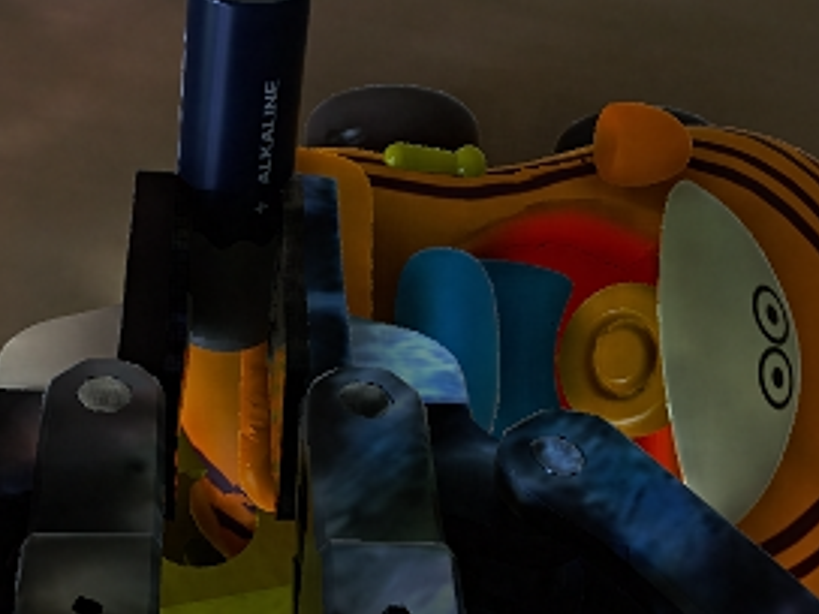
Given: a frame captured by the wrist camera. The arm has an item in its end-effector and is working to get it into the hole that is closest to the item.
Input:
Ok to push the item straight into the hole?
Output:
No. Tilt the item's back end 8° towards the camera, pivoting on its leading end. Shift the item 2 mm left and 10 mm towards the camera. Then slide it straight in.

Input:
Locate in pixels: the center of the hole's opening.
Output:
(198, 517)

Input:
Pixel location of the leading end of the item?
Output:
(223, 324)

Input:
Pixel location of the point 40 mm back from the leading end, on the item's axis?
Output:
(244, 54)

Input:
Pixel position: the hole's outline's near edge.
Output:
(196, 567)

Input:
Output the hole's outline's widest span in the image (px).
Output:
117 px

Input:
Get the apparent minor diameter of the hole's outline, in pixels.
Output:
96 px

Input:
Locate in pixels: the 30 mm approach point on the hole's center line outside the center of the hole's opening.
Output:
(205, 364)

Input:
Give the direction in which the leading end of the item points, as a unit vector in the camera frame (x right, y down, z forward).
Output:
[-0.09, 0.86, 0.50]

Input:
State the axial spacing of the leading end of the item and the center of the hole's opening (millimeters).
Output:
26 mm

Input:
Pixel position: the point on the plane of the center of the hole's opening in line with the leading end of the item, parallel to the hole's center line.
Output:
(216, 455)

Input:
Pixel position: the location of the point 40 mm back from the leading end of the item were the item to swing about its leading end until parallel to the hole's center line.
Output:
(235, 81)

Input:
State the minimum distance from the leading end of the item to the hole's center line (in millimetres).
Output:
10 mm
